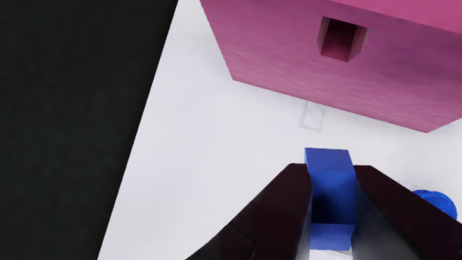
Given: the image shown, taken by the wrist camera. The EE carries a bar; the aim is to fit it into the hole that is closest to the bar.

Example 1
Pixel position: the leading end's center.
[326, 147]
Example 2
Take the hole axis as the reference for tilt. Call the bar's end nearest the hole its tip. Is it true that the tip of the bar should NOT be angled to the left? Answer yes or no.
yes
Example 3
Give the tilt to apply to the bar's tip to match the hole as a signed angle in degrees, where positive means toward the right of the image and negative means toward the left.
+14.9°
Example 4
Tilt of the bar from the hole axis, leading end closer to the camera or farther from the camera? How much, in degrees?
farther, 1.1°
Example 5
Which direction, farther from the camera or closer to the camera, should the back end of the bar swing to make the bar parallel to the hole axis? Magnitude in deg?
farther, 1.1°
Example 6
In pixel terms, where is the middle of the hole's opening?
[340, 42]
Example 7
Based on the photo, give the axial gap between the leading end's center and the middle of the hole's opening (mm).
22.4 mm
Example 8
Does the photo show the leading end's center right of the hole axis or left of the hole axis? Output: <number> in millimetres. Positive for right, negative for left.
3.1
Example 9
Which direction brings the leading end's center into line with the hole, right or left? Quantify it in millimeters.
left, 3.1 mm
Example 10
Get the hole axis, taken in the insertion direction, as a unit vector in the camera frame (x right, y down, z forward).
[0.28, -0.95, 0.14]
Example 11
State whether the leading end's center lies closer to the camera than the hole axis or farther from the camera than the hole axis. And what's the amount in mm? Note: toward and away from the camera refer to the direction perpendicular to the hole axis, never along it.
farther, 2.7 mm
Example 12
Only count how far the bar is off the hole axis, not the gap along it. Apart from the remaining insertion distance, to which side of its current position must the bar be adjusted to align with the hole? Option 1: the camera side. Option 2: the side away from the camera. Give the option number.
1
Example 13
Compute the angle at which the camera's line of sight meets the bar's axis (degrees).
82.9°
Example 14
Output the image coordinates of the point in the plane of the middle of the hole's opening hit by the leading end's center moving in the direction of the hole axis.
[353, 49]
